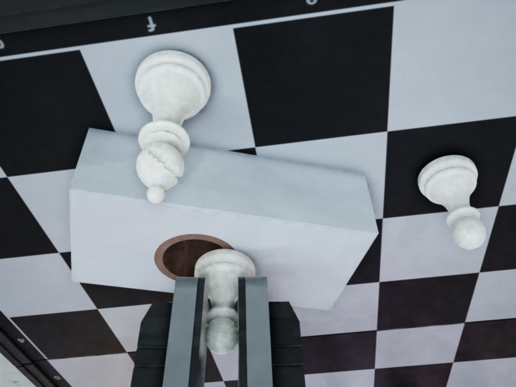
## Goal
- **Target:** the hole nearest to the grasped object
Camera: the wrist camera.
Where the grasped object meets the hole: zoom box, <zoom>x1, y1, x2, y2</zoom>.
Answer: <zoom>120, 187, 320, 387</zoom>
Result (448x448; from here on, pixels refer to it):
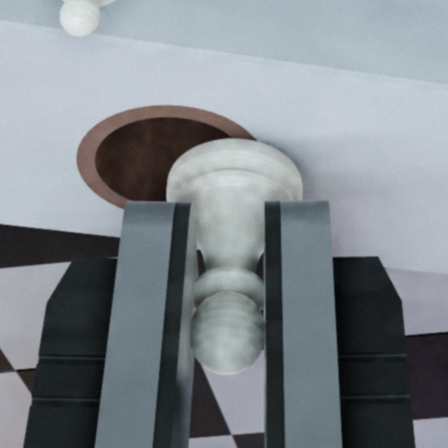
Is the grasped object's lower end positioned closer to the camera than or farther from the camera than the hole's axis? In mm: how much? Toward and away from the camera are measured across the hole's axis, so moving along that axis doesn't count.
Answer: Farther, 1.8 mm
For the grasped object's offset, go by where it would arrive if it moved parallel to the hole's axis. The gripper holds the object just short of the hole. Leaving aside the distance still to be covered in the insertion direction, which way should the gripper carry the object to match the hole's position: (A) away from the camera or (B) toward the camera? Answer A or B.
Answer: B
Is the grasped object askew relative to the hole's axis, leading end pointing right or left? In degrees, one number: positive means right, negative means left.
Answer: 1
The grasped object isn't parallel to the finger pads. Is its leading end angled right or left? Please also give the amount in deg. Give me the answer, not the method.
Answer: Right, 1°
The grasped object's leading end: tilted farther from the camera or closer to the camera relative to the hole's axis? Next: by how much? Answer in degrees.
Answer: Farther, 7°
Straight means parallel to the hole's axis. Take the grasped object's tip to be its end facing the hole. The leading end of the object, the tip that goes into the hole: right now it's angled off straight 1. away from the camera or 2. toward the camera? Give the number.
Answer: 1
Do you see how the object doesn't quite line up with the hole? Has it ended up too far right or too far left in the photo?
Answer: It's ended up too far right.
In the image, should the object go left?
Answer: Yes
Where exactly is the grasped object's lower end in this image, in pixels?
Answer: (235, 181)
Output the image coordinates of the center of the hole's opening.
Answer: (171, 165)
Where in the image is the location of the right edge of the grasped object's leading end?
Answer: (301, 185)
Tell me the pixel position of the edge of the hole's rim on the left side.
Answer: (94, 162)
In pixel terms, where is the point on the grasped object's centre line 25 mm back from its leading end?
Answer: (226, 361)
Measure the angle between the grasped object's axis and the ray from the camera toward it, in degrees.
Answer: 48°
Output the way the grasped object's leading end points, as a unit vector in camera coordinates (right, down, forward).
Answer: [-0.01, -0.63, 0.77]
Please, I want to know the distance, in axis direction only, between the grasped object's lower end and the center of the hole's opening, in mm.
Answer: 0.8 mm
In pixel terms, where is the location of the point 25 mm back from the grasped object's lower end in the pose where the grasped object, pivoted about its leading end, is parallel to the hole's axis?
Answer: (229, 375)
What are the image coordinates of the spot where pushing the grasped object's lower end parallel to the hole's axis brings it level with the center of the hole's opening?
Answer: (235, 176)
